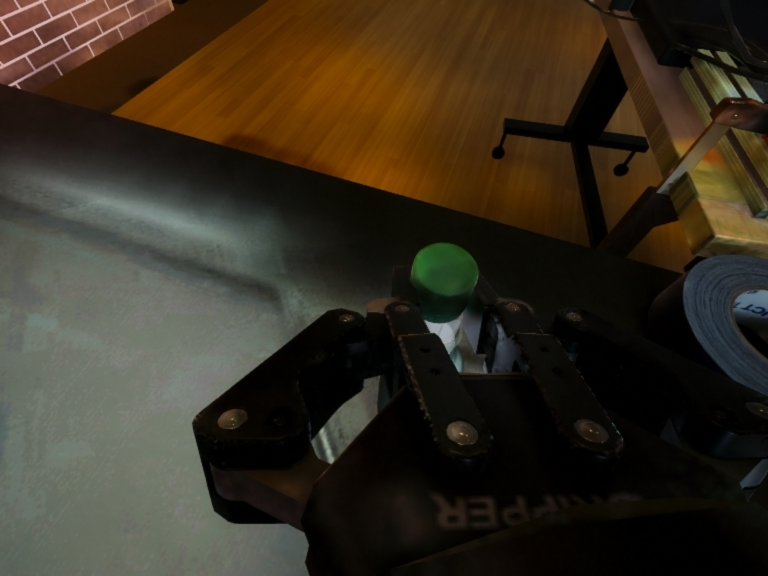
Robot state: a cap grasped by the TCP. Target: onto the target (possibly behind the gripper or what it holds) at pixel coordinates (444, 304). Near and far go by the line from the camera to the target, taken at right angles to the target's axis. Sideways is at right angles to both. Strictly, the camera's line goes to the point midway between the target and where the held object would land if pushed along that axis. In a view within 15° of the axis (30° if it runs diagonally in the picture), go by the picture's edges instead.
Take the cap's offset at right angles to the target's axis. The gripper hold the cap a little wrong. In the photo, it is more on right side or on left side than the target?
Left side
